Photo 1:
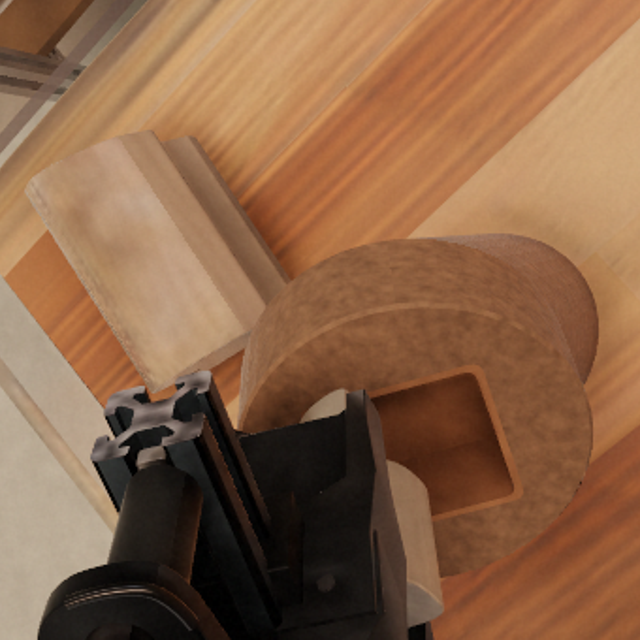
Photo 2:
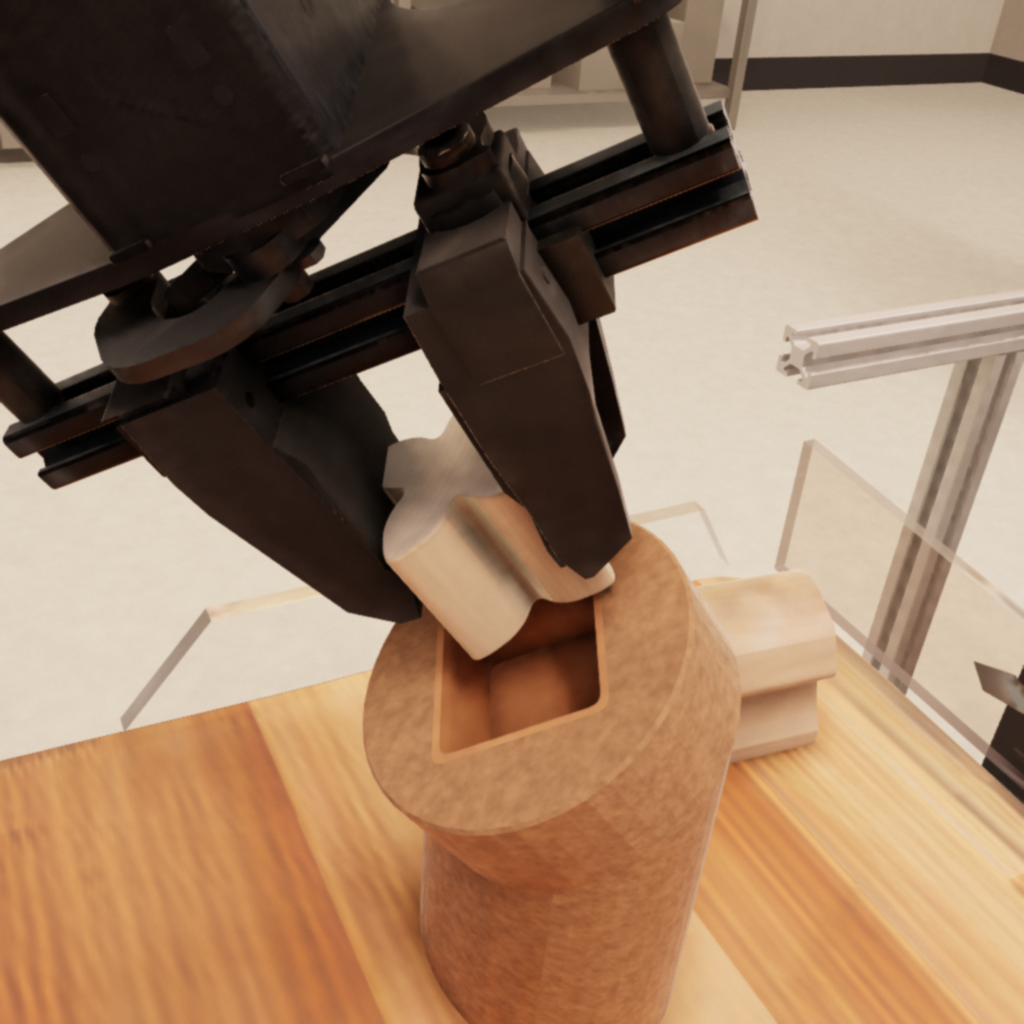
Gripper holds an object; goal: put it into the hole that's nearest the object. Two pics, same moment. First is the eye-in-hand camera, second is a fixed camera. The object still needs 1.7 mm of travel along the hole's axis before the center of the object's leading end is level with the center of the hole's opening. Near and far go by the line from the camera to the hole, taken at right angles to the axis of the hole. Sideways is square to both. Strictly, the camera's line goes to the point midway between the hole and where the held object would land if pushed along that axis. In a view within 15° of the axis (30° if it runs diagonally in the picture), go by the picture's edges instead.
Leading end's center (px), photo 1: [319, 473]
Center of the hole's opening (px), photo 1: [415, 455]
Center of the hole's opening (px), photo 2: [516, 656]
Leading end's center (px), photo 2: [526, 569]
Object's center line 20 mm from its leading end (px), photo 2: [462, 485]
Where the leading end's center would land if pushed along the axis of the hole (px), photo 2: [531, 575]
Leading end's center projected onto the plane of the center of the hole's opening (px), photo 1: [319, 466]

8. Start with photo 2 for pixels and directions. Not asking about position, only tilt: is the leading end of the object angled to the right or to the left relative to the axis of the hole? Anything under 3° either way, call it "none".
none

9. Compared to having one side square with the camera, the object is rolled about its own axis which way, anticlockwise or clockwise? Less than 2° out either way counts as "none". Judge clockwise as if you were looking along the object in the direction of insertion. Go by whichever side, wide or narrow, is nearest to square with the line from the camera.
Clockwise

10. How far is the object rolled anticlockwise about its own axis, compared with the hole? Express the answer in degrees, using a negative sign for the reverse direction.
+13.9

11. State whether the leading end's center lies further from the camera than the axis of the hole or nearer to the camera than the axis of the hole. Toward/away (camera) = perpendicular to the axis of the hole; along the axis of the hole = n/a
Further

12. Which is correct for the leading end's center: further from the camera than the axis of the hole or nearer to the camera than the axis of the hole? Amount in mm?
Further, 11.0 mm
